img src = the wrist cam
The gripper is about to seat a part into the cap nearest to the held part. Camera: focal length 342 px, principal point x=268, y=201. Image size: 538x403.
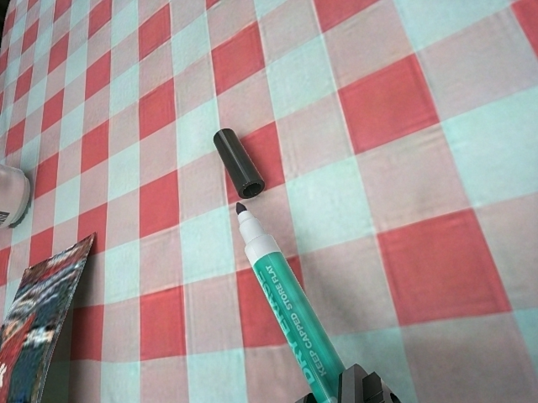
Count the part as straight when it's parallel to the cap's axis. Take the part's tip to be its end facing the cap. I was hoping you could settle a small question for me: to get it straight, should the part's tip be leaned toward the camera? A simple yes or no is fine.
Yes
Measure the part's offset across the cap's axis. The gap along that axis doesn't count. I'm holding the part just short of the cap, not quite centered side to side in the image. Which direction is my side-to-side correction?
Rightward.
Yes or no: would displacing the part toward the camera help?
No
